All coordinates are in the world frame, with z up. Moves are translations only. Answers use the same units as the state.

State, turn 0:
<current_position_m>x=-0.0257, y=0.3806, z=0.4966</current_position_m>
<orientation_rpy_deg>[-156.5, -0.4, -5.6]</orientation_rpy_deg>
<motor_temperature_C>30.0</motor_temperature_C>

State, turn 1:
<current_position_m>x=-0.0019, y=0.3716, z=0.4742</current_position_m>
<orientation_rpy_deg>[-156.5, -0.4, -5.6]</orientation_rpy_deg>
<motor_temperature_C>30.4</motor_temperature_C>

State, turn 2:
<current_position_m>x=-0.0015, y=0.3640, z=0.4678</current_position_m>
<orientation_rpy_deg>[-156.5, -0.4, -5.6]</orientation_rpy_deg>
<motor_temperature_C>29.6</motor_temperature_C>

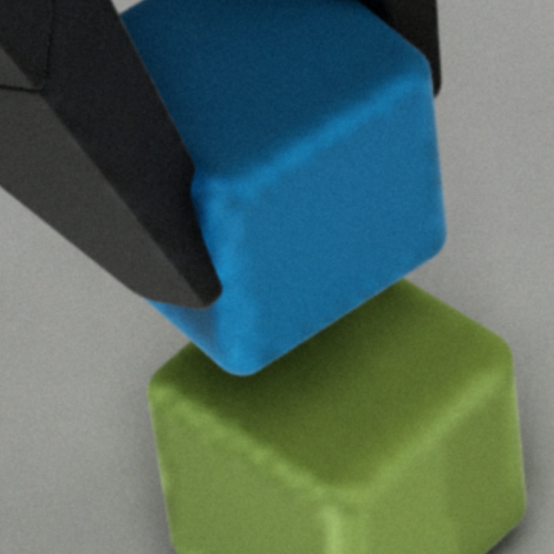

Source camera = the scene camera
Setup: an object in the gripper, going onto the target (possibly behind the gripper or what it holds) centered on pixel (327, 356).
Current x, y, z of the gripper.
x=-0.0015, y=0.3640, z=0.4678
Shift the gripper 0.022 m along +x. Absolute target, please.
x=0.0205, y=0.3640, z=0.4678
